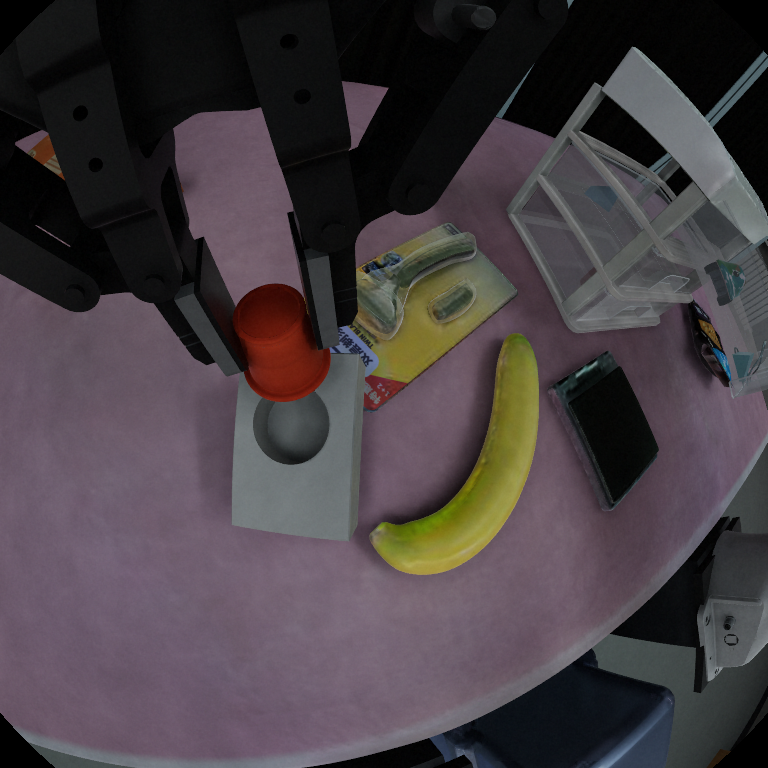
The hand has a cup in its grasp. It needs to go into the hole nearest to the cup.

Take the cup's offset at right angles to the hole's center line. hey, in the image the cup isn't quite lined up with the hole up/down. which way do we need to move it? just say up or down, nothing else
down

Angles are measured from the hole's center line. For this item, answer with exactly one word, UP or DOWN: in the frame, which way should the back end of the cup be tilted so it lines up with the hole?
DOWN

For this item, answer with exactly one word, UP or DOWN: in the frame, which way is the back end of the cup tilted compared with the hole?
UP
